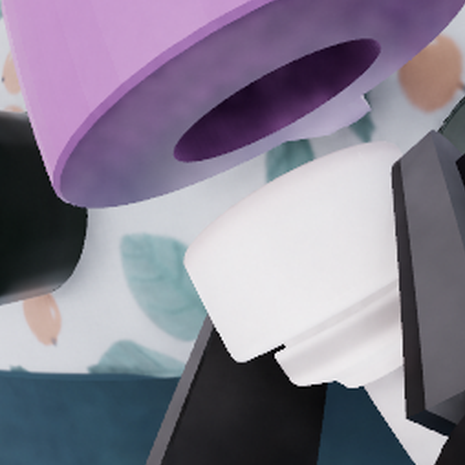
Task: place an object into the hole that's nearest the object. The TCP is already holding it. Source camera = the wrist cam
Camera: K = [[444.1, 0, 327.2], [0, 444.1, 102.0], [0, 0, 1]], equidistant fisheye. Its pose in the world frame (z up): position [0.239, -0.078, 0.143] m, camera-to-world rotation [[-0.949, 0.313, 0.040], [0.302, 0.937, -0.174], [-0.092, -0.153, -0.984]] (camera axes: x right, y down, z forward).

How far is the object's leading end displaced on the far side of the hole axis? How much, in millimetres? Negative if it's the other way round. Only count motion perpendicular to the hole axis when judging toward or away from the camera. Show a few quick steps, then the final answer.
Leading end at (295, 213), hole at (280, 106)
Gap along the axis ≈ 16.0 mm
Pushed straight in, it lands at (243, 118)
Its miss has a component of 6.5 px towards the camera
Scale that way ≈ 1.48 px/mm
Offset = 6.5 / 1.48 = 4.4 mm
=> -4.4
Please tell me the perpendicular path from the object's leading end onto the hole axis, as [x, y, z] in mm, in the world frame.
[-5.1, -1.1, -5.2]
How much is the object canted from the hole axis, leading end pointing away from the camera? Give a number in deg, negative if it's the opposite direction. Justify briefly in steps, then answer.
If it were straight, the object would be seen about 90° from end-on
It's seen about 75° from end-on
Its rear end leans 90 - 75 = 15° towards the camera, so its leading end points away from the camera
=> 15
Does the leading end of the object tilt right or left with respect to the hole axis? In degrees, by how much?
1 degree left
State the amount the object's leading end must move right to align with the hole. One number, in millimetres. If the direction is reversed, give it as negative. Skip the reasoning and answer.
5.9
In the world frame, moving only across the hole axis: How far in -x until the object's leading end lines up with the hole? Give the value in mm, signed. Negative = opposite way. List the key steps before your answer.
Move right ≈ 5.9 mm, along [-0.97, -0.21, -0.14]
Move away from the camera ≈ 4.4 mm, along [0.14, 0.03, -0.99]
x: 5.9 × -0.97 + 4.4 × 0.14 = -5.1 mm
=> 5.1
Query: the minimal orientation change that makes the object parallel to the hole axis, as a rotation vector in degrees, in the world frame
[-14, -3, -3]
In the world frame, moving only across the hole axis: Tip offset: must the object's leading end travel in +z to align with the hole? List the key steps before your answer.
Move right ≈ 5.9 mm, along [-0.97, -0.21, -0.14]
Move away from the camera ≈ 4.4 mm, along [0.14, 0.03, -0.99]
z: 5.9 × -0.14 + 4.4 × -0.99 = -5.2 mm
=> No
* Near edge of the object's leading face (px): (267, 180)
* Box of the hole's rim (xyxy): [173, 39, 380, 161]
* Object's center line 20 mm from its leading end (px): (367, 332)
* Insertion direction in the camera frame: [-0.49, -0.85, 0.18]
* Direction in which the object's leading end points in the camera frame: [-0.50, -0.75, 0.42]
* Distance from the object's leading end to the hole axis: 7.4 mm
